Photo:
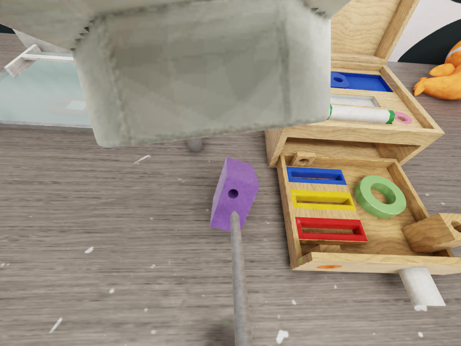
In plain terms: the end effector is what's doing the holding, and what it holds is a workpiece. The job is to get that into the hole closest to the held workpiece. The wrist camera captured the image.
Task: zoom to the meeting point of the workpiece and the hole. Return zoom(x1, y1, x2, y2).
zoom(180, 160, 280, 260)
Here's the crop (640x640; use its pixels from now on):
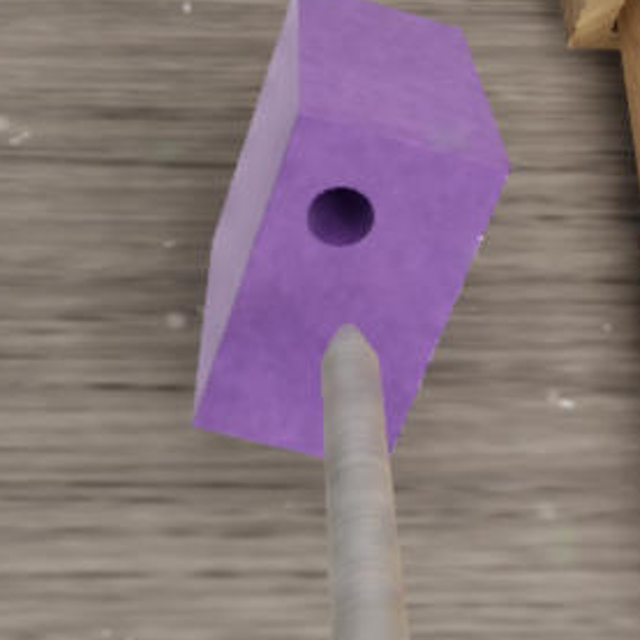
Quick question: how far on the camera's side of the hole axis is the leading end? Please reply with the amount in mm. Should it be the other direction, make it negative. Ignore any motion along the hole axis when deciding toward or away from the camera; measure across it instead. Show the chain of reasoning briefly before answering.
Leading end at (347, 330), hole at (340, 217)
Gap along the axis ≈ 18.8 mm
Pushed straight in, it lands at (340, 241)
Its miss has a component of 24.2 px farther from the camera
Scale that way ≈ 7.14 px/mm
Offset = 24.2 / 7.14 = 3.4 mm
Answer: -3.4
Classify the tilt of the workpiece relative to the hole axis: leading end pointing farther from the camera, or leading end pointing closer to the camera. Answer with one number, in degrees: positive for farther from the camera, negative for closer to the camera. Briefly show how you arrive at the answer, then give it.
Leading end at (347, 330)
30 mm back along its center line: (362, 533)
If it were straight, that would be at (361, 531)
The difference has a component of 2.3 px farther from the camera
At about 8.98 px/mm, that's 2.3 / 8.98 = 0.3 mm
Its tail end leans asin(0.3 / 30) = 1° that way, so its leading end points closer to the camera
Answer: -1
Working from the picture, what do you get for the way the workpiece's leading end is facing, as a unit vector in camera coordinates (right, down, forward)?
[-0.03, -0.40, 0.92]
